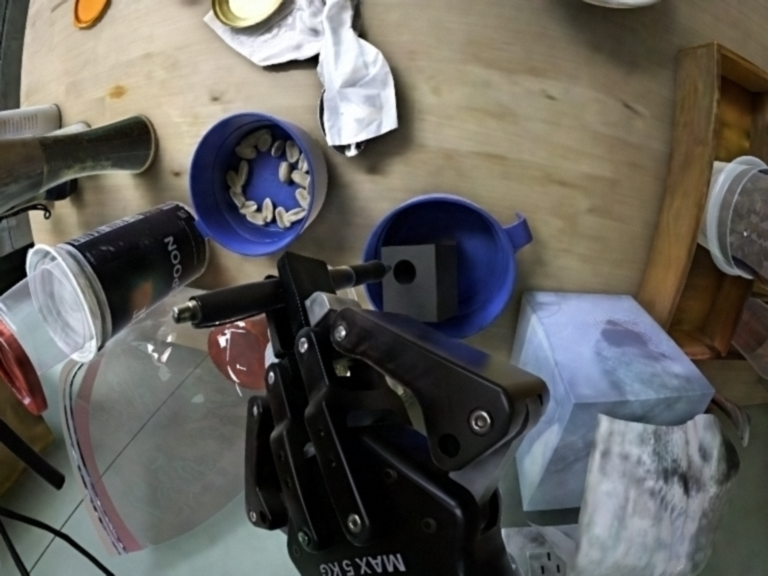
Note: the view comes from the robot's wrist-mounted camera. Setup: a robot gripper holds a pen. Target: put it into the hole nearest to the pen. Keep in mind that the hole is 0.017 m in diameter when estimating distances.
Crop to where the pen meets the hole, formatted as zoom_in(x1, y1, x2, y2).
zoom_in(340, 230, 440, 330)
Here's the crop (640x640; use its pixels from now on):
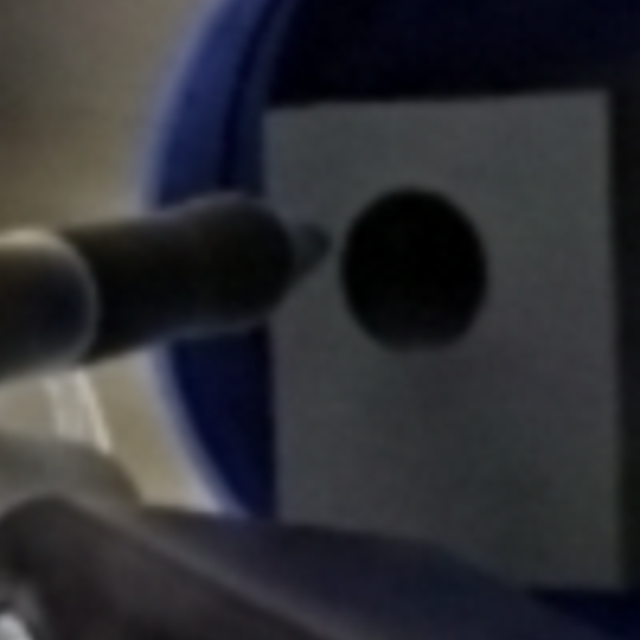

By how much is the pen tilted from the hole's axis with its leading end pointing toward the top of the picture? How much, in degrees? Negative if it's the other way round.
3.6

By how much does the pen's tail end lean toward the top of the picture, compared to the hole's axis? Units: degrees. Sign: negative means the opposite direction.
-3.6

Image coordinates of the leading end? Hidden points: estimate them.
[319, 243]

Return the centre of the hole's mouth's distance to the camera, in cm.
23.0 cm

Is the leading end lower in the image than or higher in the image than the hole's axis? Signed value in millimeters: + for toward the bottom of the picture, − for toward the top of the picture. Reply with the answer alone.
-3.7

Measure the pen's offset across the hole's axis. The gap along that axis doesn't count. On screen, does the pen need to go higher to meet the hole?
No

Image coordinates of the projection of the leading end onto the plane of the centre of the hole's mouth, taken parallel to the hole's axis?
[413, 235]

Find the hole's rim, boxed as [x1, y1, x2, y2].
[340, 188, 486, 355]

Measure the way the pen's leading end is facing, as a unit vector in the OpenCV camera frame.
[0.49, -0.15, 0.86]

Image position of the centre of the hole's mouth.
[412, 272]

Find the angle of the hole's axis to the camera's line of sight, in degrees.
29.5

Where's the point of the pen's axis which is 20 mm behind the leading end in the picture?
[211, 266]

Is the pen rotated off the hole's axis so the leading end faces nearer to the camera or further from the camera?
Further
